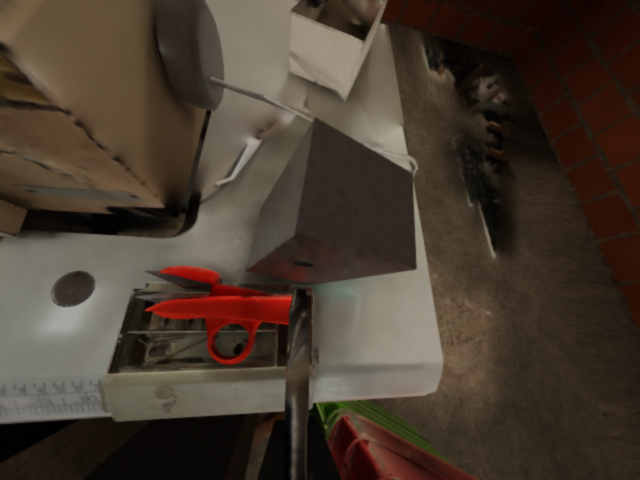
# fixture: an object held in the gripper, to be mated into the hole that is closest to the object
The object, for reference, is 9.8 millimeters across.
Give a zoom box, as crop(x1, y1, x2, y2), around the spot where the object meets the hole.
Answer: crop(210, 230, 380, 400)
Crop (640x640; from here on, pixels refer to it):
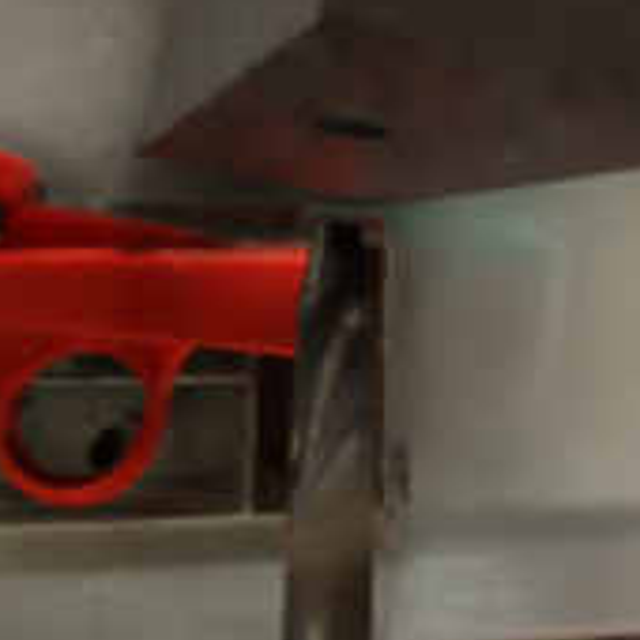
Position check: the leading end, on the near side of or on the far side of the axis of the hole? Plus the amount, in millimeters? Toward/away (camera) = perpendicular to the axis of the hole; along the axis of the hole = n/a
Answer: Unclear from this view: probably between 9 mm to the near side and 2 mm to the far side. I'd look again from closer, or from another side.
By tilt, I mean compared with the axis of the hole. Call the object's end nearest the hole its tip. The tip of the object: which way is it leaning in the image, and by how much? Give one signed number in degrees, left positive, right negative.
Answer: 7°
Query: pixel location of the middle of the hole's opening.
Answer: [351, 129]
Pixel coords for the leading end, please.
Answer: [338, 224]
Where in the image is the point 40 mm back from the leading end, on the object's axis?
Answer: [329, 583]
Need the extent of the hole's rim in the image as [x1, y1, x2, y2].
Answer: [311, 118, 390, 138]
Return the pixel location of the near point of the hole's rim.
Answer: [352, 119]
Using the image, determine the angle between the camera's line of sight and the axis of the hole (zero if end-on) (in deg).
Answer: 77 degrees
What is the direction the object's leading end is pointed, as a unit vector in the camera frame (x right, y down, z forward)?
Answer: [-0.01, -0.94, 0.34]
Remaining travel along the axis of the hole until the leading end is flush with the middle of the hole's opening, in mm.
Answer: 13 mm
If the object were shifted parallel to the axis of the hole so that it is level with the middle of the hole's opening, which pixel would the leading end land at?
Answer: [353, 126]
